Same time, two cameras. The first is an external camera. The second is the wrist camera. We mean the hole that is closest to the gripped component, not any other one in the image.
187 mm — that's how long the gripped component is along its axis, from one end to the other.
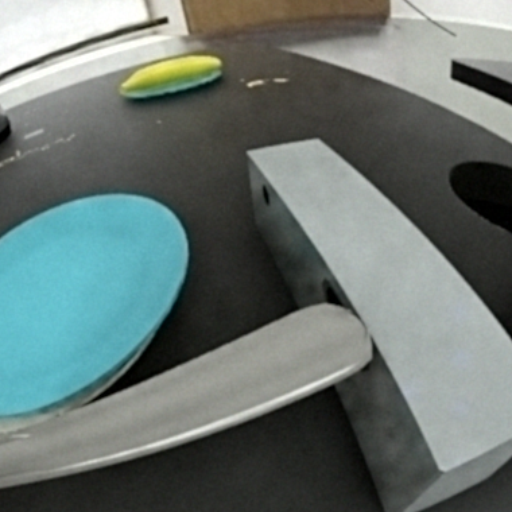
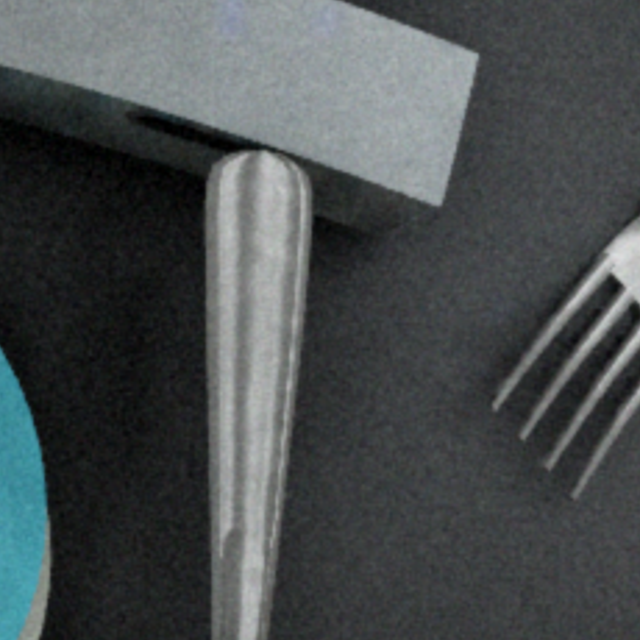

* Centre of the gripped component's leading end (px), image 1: (358, 323)
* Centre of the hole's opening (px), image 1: (344, 322)
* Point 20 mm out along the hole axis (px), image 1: (252, 346)
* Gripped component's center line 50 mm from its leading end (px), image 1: (81, 443)
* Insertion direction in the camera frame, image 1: [0.97, -0.24, -0.06]
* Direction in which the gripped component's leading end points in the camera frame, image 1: [0.92, -0.36, 0.13]
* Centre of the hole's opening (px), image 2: (200, 137)
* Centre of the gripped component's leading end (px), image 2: (261, 151)
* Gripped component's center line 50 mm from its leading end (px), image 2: (246, 489)
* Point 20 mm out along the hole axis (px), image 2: (164, 256)
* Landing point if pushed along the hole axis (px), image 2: (264, 139)
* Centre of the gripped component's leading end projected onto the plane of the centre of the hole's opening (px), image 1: (368, 320)
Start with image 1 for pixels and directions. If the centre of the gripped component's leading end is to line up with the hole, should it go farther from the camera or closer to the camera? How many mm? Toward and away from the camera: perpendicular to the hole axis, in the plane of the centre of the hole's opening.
Farther, 12.8 mm
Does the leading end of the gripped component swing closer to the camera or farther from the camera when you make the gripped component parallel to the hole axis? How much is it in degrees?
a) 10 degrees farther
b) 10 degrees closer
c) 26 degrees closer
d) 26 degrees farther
b
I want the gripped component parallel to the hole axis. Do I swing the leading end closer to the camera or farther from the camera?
Closer
